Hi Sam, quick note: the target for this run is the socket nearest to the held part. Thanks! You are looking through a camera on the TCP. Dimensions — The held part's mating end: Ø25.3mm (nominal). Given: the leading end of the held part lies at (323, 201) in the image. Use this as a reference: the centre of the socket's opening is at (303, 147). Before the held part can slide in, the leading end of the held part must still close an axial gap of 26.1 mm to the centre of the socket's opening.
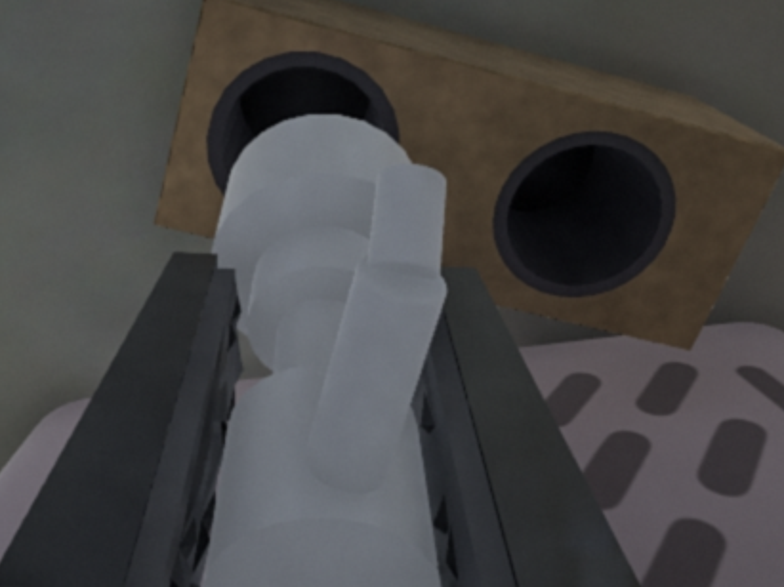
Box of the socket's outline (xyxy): [221, 66, 384, 221]
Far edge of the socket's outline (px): (303, 222)
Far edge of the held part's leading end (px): (323, 282)
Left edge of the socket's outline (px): (220, 147)
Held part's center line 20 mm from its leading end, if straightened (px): (326, 281)
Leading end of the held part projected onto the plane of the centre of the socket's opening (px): (320, 135)
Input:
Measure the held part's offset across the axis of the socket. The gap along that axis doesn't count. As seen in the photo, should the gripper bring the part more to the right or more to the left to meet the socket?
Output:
It should bring it more to the left.
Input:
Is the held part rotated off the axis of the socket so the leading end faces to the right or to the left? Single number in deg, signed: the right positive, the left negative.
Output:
0
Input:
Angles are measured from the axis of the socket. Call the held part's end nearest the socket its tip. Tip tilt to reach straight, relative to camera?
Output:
5° away from the camera.
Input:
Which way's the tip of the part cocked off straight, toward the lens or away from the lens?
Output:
Toward
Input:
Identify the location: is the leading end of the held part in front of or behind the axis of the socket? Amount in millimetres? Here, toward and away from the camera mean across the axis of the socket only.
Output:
2.1 mm in front
